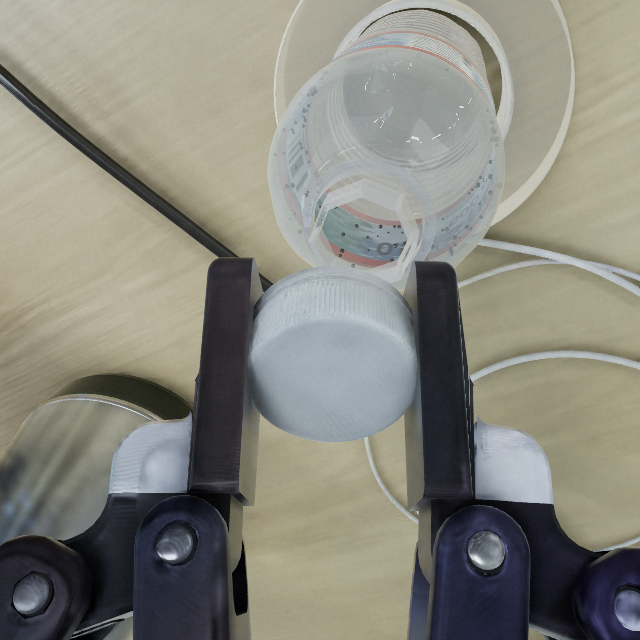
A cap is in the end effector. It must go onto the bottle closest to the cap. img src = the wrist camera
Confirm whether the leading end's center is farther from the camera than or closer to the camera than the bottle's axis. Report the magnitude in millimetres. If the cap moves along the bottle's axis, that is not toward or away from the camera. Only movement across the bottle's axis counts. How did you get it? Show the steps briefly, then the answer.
Leading end at [331, 336], bottle at [361, 243]
Gap along the axis ≈ 34.6 mm
Pushed straight on, it lands at [359, 253]
Its miss has a component of 10.2 px farther from the camera
Scale that way ≈ 4.26 px/mm
Offset = 10.2 / 4.26 = 2.4 mm
Final answer: farther, 2.4 mm

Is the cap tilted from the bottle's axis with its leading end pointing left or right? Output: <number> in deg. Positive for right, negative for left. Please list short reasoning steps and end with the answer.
Leading end at [331, 336]
10 mm back along its center line: [331, 376]
If it were straight, that would be at [321, 369]
The difference has a component of 12.2 px right
At about 6.38 px/mm, that's 12.2 / 6.38 = 1.9 mm
Its rear end leans asin(1.9 / 10) = 11° that way, so its leading end points left
Final answer: -11

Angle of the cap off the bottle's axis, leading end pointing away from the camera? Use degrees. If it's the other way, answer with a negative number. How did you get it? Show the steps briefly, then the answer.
Leading end at [331, 336]
10 mm back along its center line: [331, 376]
If it were straight, that would be at [321, 369]
The difference has a component of 3.9 px farther from the camera
At about 5.15 px/mm, that's 3.9 / 5.15 = 0.8 mm
Its rear end leans asin(0.8 / 10) = 5° that way, so its leading end points closer to the camera
Final answer: -5
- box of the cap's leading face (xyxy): [248, 264, 416, 397]
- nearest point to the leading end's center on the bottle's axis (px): [334, 324]
